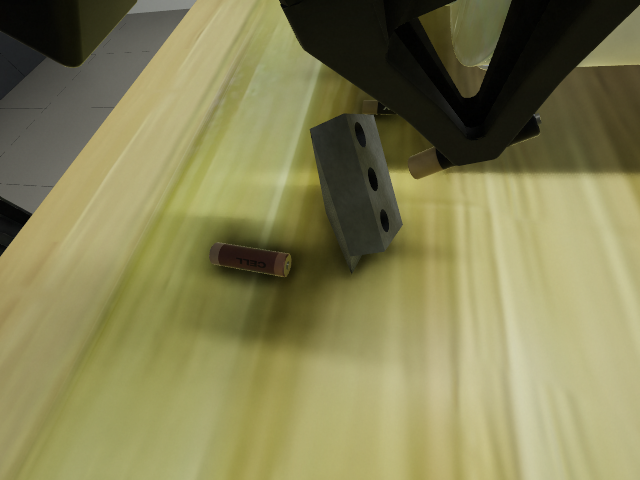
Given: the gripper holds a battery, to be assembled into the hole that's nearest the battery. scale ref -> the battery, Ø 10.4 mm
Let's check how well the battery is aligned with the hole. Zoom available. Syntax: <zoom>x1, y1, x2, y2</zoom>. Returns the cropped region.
<zoom>340, 130, 490, 280</zoom>
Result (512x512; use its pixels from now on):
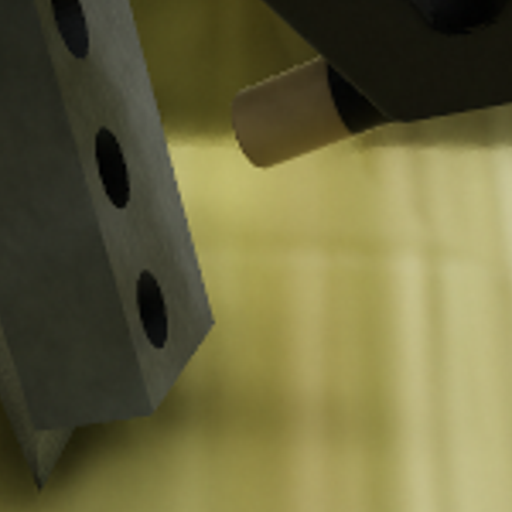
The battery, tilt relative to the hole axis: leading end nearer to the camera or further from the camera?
Further
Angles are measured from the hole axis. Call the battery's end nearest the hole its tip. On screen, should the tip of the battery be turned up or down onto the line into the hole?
up
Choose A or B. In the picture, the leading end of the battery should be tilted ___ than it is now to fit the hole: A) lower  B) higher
B
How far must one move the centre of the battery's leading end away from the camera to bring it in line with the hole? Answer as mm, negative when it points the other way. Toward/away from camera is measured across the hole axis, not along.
+5.1
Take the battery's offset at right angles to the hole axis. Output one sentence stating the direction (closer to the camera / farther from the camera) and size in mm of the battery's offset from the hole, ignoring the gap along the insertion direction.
The battery is 5.1 mm closer to the camera.
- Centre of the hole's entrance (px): (112, 168)
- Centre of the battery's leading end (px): (248, 132)
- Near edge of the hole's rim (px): (98, 172)
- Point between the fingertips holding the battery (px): (456, 64)
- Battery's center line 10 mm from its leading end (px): (326, 101)
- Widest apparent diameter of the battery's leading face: 82 px
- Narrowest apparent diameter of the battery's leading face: 30 px
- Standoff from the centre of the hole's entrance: 20.2 mm
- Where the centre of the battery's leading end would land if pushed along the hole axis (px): (101, 174)
